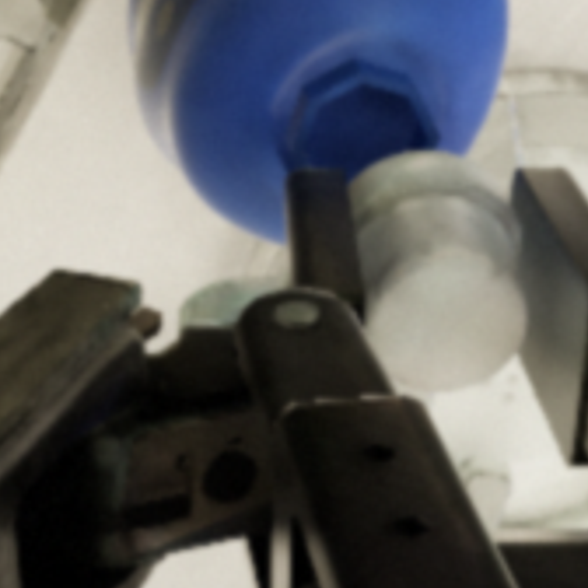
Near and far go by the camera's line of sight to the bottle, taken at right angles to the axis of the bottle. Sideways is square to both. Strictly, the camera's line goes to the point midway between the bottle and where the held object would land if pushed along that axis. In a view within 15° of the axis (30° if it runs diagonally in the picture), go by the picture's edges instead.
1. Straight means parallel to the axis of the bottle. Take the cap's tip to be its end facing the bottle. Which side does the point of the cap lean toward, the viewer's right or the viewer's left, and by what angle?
The viewer's right, 6°
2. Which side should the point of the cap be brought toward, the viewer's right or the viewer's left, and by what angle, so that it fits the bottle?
The viewer's left, 6°
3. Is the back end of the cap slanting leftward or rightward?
It slants leftward.
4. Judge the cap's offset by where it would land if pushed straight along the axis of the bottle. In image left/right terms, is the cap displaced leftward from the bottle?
No
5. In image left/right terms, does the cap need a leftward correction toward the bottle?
Yes
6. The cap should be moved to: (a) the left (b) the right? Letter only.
a
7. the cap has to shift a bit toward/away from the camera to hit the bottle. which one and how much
toward, 12.6 mm
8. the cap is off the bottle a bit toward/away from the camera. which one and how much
away, 12.6 mm
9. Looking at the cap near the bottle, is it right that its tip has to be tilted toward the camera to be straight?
No
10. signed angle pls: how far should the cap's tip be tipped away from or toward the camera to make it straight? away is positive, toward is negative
+3°
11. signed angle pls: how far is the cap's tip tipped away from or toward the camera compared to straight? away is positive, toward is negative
-3°
